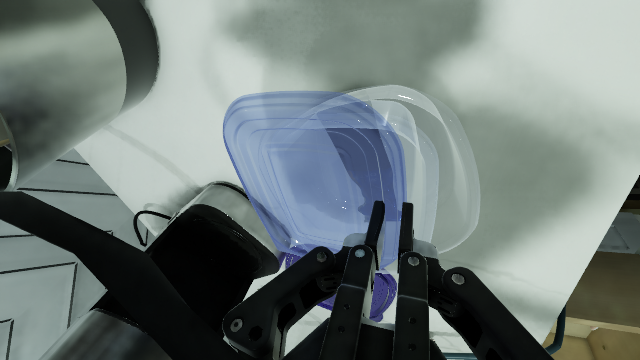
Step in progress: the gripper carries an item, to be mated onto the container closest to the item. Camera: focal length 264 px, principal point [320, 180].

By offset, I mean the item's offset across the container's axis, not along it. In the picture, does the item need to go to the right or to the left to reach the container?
It needs to go to the right.
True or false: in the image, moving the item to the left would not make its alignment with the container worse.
False
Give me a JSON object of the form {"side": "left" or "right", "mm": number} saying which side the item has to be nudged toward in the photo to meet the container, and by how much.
{"side": "right", "mm": 26.3}
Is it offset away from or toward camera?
Toward
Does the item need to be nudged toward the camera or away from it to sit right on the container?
Away from it
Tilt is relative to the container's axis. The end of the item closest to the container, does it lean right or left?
It leans right.
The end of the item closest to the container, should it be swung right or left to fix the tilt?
It should be swung left.
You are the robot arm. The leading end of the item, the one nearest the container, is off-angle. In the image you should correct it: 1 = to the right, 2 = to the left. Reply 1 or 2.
2
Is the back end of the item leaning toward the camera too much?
No
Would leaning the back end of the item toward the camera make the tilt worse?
No
